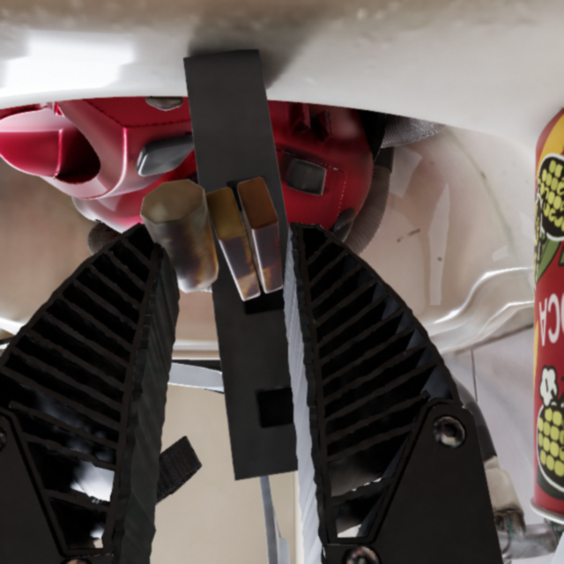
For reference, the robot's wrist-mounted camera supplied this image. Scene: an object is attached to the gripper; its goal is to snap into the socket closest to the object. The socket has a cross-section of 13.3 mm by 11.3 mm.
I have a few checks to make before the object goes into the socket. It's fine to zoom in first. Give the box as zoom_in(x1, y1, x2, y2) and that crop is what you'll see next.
zoom_in(190, 210, 310, 330)
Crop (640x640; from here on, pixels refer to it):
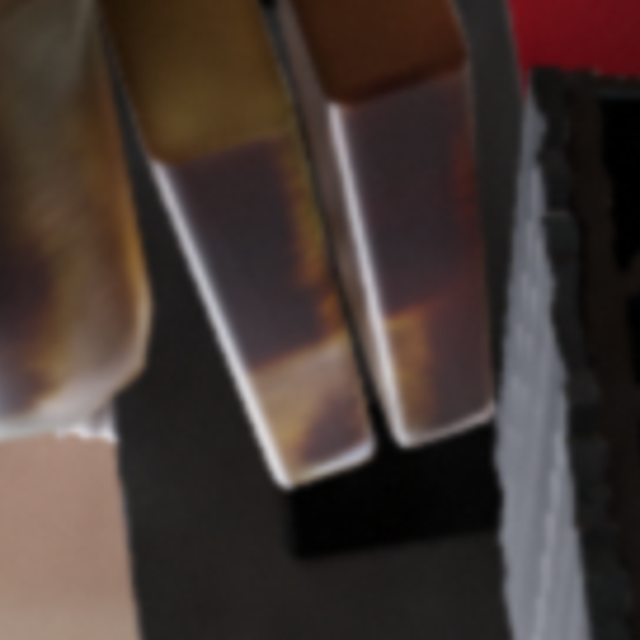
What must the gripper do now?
Twist the object 10° clockwise, as seen from its rear end. Then slide it straight in.
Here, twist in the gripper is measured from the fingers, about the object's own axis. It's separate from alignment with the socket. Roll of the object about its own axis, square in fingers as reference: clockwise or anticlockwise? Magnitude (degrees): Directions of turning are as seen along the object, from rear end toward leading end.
18° anticlockwise
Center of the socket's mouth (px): (386, 450)
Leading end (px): (359, 370)
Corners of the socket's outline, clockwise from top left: (261, 376), (485, 341), (514, 526), (286, 562)
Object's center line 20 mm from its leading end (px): (335, 259)
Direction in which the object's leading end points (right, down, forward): [0.01, 0.25, 0.97]
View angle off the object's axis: 15°
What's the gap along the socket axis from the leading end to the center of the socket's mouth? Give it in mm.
Hard to tell from nearly end-on: about 13 to 31 mm. A look from the side would settle it.
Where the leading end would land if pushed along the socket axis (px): (382, 453)
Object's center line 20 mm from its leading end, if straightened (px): (327, 253)
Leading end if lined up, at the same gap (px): (364, 368)
